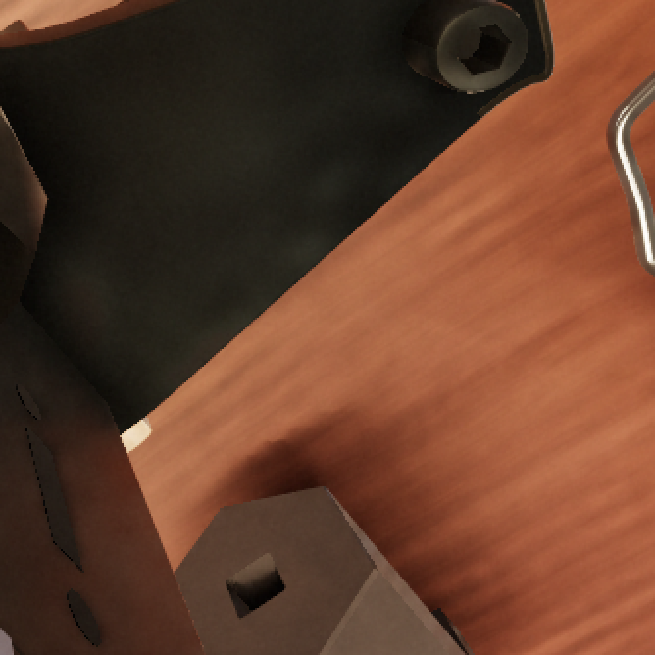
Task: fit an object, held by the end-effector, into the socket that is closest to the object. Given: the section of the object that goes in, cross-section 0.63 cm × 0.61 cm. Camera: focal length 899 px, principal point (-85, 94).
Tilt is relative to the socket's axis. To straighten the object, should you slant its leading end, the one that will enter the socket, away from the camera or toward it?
toward
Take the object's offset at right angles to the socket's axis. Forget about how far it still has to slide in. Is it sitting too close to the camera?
No
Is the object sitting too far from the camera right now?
Yes
